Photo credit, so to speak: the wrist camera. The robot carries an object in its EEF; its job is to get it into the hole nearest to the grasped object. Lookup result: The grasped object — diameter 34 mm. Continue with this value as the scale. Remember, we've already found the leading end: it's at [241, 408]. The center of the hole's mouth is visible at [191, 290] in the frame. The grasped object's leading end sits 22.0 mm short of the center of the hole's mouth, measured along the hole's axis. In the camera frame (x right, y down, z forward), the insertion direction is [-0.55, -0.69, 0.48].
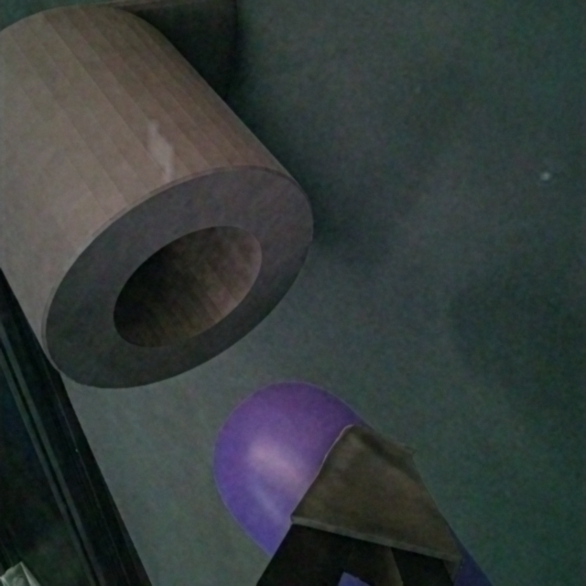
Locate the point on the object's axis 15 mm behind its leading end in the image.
[287, 455]
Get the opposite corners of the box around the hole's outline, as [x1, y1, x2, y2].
[113, 225, 261, 347]
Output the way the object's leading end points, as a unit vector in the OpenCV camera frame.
[-0.69, -0.62, 0.37]
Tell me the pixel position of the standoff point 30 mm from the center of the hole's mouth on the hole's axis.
[264, 394]
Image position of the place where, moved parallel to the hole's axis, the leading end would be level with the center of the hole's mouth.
[194, 338]
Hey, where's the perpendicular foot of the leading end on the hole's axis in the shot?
[243, 364]
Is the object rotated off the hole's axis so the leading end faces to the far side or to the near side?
Near side
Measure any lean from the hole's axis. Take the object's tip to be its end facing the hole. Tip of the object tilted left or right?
Left
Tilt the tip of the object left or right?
Right
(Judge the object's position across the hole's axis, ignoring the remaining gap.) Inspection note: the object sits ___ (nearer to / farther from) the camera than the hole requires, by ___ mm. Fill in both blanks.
Farther from, 17.9 mm
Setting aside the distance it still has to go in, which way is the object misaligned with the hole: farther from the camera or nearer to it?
Farther
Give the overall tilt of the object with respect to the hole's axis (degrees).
10.9 degrees
